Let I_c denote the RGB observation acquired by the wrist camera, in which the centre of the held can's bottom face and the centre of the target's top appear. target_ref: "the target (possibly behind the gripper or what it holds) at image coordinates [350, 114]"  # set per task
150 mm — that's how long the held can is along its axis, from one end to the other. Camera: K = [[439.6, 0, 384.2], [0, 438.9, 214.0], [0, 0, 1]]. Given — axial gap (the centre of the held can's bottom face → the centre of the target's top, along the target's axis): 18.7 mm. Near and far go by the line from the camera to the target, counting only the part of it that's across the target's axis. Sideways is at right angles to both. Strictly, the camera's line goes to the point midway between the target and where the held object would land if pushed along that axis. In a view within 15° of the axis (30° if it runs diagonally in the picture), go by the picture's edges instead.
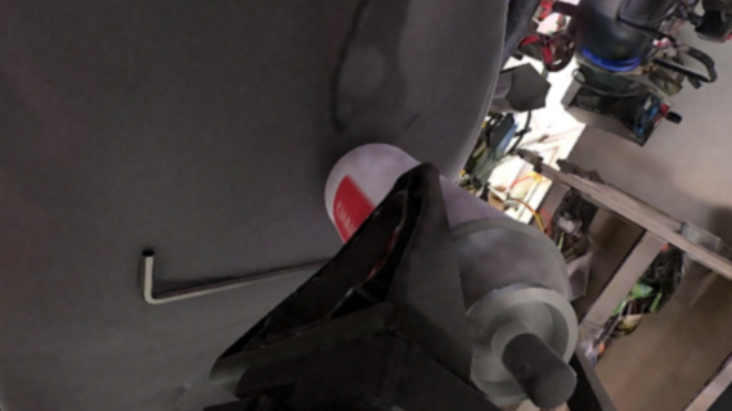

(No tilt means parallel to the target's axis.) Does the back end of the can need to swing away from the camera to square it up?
Yes
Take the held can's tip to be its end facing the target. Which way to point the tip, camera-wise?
Toward the camera.
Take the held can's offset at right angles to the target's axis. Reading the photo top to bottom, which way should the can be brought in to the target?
Toward the top
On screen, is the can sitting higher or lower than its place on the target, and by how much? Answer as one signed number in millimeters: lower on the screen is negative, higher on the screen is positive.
-23 mm
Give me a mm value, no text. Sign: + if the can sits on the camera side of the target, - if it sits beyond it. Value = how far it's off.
-29
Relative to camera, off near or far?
Far
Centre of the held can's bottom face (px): (374, 193)
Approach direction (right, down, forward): [-0.58, -0.52, 0.62]
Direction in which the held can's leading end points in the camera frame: [-0.27, -0.31, 0.91]
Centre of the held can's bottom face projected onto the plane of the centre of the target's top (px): (355, 176)
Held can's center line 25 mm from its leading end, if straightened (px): (404, 218)
